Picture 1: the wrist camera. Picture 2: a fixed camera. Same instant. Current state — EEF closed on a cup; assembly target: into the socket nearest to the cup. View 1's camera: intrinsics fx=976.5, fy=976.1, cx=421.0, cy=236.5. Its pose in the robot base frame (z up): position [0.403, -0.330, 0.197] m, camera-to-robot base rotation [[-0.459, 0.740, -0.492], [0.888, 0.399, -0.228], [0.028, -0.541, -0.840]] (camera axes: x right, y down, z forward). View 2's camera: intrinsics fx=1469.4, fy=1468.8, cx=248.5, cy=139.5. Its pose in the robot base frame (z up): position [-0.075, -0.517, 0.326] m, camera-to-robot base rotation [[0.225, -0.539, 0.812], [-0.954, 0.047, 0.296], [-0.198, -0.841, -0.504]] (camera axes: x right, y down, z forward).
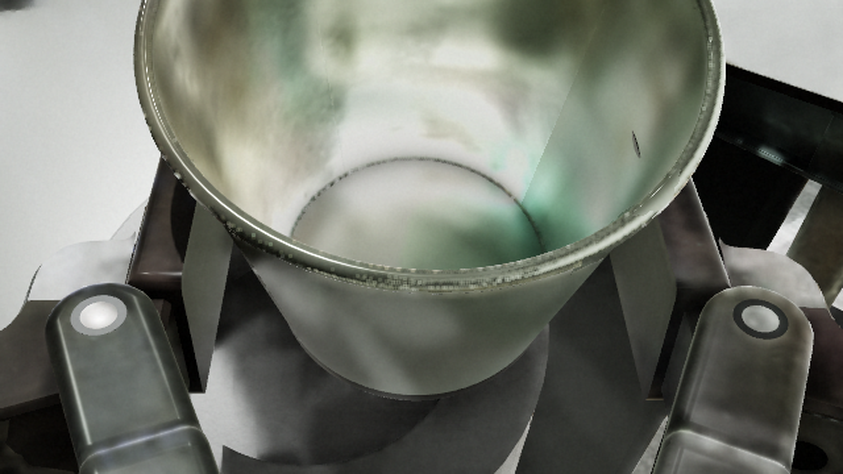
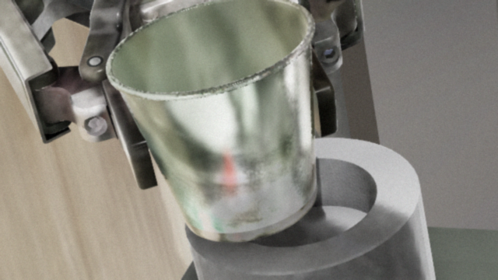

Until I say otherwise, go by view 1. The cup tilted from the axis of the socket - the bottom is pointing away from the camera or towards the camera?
Away

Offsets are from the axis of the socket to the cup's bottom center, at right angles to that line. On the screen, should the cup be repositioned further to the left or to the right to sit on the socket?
It should be repositioned further to the left.

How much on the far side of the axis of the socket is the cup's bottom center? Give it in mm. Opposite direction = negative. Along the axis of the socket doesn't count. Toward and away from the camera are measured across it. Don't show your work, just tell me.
3.3
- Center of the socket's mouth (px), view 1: (313, 317)
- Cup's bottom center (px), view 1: (415, 276)
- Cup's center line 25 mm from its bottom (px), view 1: (419, 199)
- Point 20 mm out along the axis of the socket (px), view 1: (304, 258)
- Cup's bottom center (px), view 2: (251, 206)
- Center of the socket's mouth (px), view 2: (300, 200)
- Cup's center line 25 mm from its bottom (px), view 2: (235, 144)
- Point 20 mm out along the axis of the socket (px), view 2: (290, 153)
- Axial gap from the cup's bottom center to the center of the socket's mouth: 7.0 mm
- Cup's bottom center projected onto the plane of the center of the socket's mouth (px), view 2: (255, 222)
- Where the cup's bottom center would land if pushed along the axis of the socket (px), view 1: (414, 295)

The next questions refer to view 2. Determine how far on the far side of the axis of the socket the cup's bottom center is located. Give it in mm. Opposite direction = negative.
-7.0

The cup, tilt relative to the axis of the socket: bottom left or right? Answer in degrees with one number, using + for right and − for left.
1

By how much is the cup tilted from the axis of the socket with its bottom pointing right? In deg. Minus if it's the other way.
1
